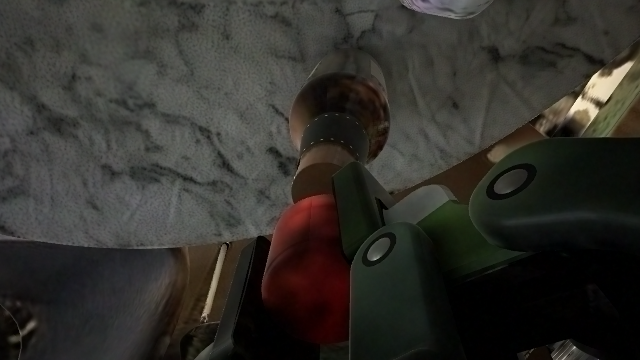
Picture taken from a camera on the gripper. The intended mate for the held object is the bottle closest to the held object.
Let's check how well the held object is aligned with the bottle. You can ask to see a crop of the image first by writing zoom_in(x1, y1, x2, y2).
zoom_in(220, 100, 470, 350)
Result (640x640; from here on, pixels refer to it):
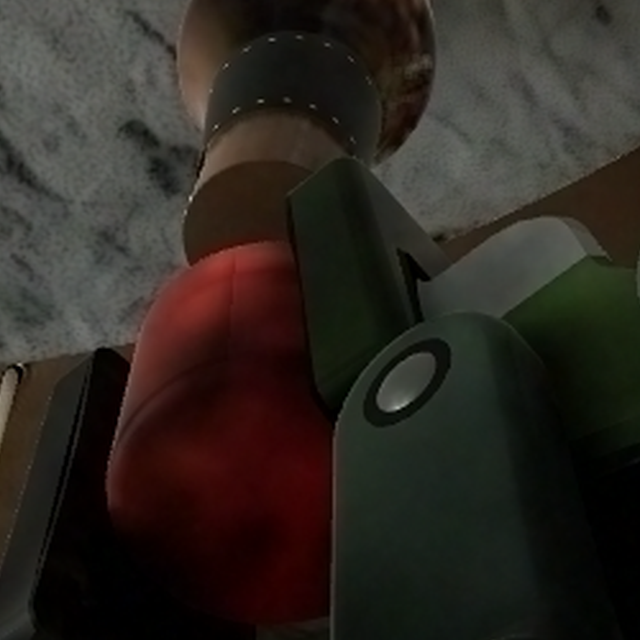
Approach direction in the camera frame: [0.10, -0.40, 0.91]
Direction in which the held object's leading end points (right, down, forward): [-0.01, -0.41, 0.91]
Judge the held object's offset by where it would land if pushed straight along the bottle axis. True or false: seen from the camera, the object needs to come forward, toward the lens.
False
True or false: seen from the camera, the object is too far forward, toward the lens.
True
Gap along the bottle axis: 33.9 mm
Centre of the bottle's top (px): (267, 240)
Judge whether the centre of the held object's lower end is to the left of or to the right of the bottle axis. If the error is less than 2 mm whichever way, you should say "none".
Right
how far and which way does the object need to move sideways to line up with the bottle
3.2 mm left
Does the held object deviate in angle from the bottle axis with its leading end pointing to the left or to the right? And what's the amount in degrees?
7 degrees left
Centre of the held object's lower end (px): (273, 365)
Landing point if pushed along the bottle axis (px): (298, 215)
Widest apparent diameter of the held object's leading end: 277 px
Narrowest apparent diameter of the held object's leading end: 236 px
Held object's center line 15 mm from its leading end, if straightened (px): (257, 464)
